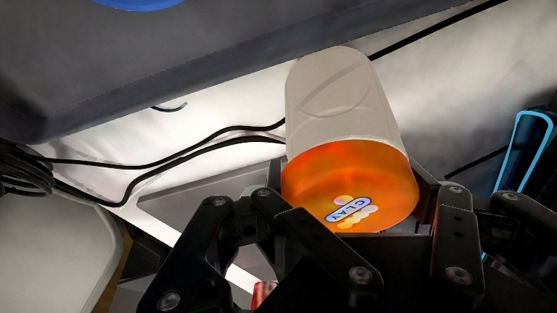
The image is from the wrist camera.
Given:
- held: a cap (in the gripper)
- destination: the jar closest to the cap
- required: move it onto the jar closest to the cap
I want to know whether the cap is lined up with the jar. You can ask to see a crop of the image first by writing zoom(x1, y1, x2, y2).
zoom(230, 30, 490, 290)
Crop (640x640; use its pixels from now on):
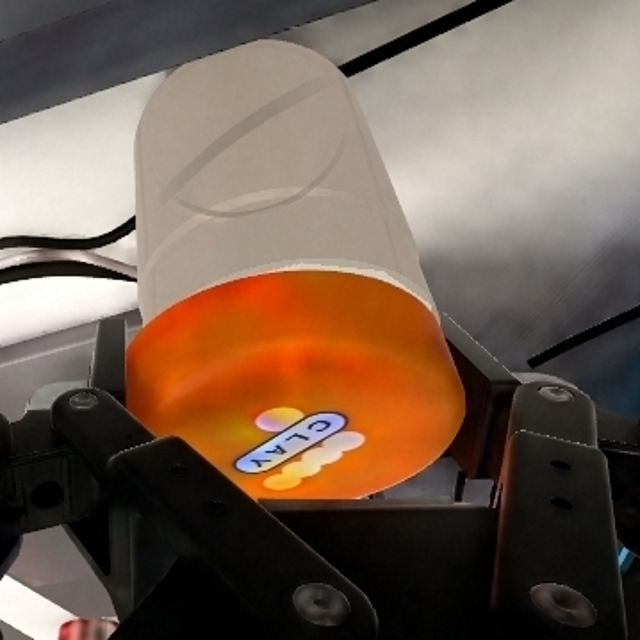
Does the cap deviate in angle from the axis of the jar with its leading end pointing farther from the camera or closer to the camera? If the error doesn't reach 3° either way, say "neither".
neither
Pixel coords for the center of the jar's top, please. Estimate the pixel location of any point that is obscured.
(288, 359)
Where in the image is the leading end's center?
(275, 374)
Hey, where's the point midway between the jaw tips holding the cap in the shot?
(261, 337)
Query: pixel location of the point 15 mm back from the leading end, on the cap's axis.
(286, 432)
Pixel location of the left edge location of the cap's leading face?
(125, 398)
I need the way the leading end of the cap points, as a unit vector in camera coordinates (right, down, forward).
[-0.01, -0.78, 0.63]
